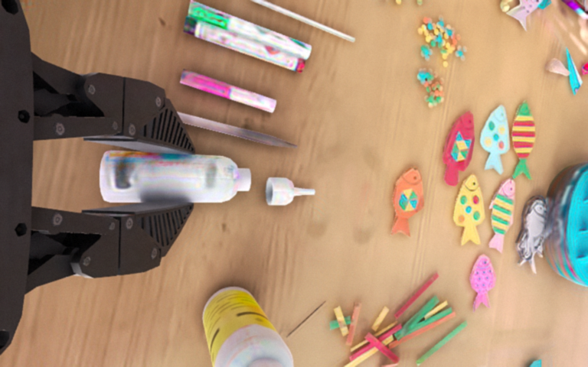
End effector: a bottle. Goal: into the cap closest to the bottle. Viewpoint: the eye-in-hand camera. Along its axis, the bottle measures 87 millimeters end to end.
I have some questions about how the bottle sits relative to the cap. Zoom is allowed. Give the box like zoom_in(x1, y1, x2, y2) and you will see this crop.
zoom_in(160, 120, 290, 250)
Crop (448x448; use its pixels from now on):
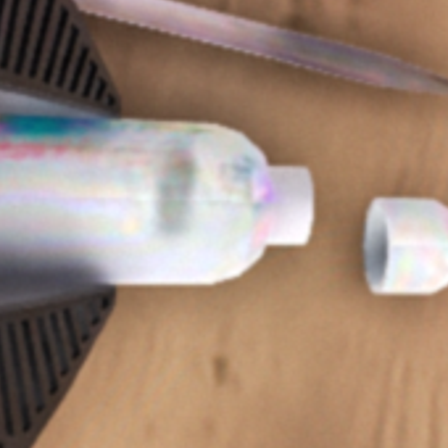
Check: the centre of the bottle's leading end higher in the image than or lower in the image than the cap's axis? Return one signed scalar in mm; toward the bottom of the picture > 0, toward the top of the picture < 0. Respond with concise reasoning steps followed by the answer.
Leading end at (303, 206), cap at (376, 245)
Gap along the axis ≈ 15.9 mm
Pushed straight in, it lands at (380, 208)
Its miss has a component of 37.3 px toward the top of the picture
Scale that way ≈ 4.85 px/mm
Offset = 37.3 / 4.85 = 7.7 mm
Answer: -7.7
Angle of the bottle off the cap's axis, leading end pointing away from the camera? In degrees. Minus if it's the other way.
0
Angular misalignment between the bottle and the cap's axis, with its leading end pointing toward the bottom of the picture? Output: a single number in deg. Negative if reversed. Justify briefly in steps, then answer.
Leading end at (303, 206)
50 mm back along its center line: (35, 199)
If it were straight, that would be at (35, 198)
The difference has a component of 1.1 px toward the bottom of the picture
At about 5.45 px/mm, that's 1.1 / 5.45 = 0.2 mm
Its tail end leans asin(0.2 / 50) = 0° that way
Answer: 0
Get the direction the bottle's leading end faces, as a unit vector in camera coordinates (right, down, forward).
[0.93, 0.02, 0.37]
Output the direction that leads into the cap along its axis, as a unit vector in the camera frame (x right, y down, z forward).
[0.93, 0.02, 0.36]
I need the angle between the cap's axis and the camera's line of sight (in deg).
73 deg
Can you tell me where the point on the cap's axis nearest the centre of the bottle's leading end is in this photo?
(300, 244)
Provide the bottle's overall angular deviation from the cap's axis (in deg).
0 deg
